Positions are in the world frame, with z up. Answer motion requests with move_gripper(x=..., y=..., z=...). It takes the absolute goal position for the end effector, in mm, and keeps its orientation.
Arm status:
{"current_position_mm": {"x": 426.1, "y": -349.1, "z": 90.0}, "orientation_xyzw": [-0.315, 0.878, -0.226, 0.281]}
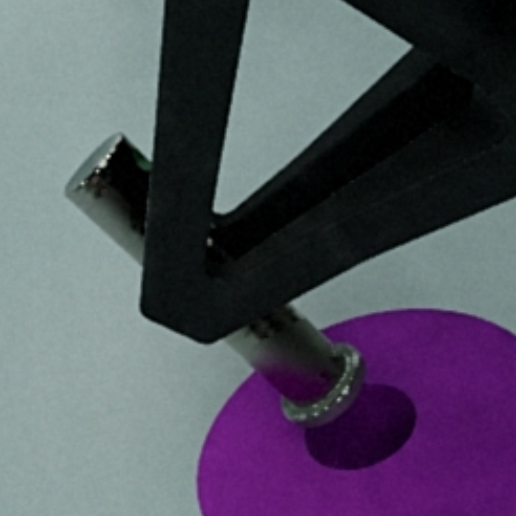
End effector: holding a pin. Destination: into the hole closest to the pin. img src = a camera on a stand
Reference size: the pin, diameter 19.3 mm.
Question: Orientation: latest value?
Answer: [-0.315, 0.878, -0.226, 0.281]
